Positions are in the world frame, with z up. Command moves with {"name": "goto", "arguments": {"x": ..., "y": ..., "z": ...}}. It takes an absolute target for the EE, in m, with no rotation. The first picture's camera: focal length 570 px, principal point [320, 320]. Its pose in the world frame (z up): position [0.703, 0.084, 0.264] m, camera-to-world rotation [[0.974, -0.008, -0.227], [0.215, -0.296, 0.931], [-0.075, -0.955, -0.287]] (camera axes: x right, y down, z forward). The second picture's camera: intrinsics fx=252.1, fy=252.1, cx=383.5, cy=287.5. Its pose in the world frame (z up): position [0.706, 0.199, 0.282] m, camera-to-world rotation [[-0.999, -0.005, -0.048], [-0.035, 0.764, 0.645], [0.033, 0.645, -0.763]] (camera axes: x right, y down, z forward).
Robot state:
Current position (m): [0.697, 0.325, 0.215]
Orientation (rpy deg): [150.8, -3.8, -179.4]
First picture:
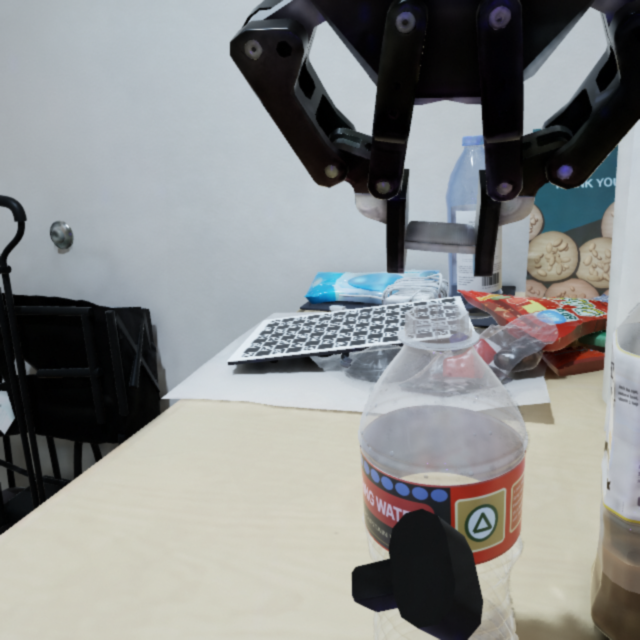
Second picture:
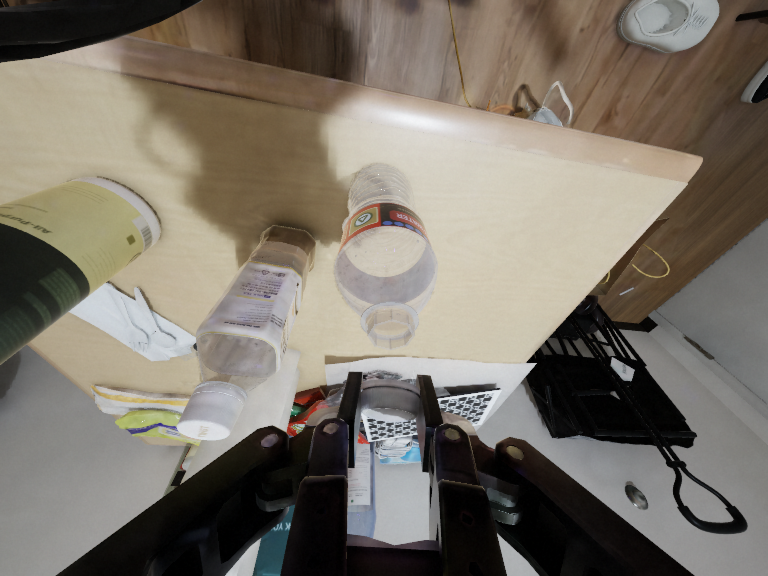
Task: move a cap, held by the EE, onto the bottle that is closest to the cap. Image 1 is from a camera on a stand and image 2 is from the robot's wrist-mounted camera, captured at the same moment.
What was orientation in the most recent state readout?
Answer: [150.8, -3.8, -179.4]
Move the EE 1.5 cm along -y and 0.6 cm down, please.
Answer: {"name": "goto", "arguments": {"x": 0.697, "y": 0.310, "z": 0.209}}
